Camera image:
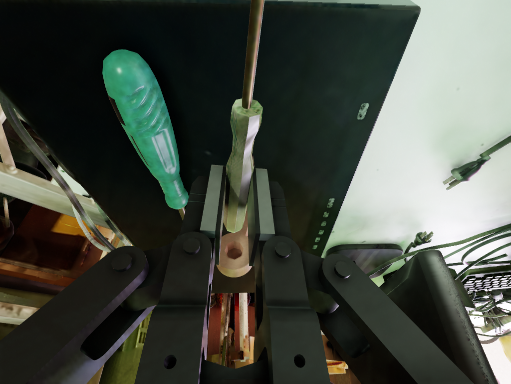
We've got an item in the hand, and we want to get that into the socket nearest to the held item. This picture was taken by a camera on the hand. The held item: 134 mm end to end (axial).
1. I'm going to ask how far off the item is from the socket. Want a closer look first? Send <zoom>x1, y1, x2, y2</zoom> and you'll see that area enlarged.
<zoom>180, 170, 300, 290</zoom>
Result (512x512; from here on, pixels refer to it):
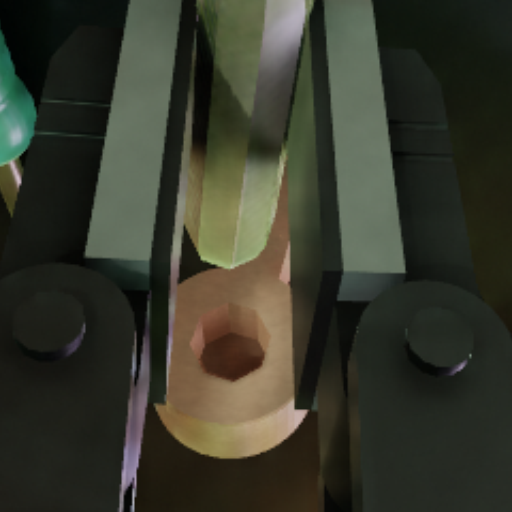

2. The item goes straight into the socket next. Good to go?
Not yet. Tilt the item's back end 5° left and 2° to the far side, pivoting on its leading end. Move the item 0.8 mm left and 3.8 mm to the far side. Then guide it straight in.
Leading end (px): [227, 232]
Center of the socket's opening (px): [230, 341]
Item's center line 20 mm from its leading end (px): [236, 147]
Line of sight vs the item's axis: 30°
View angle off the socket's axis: 26°
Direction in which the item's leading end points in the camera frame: [-0.12, 0.60, 0.79]

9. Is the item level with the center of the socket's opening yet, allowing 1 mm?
No
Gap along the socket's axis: 39.6 mm
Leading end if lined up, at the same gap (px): [218, 208]
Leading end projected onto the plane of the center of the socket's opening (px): [237, 362]
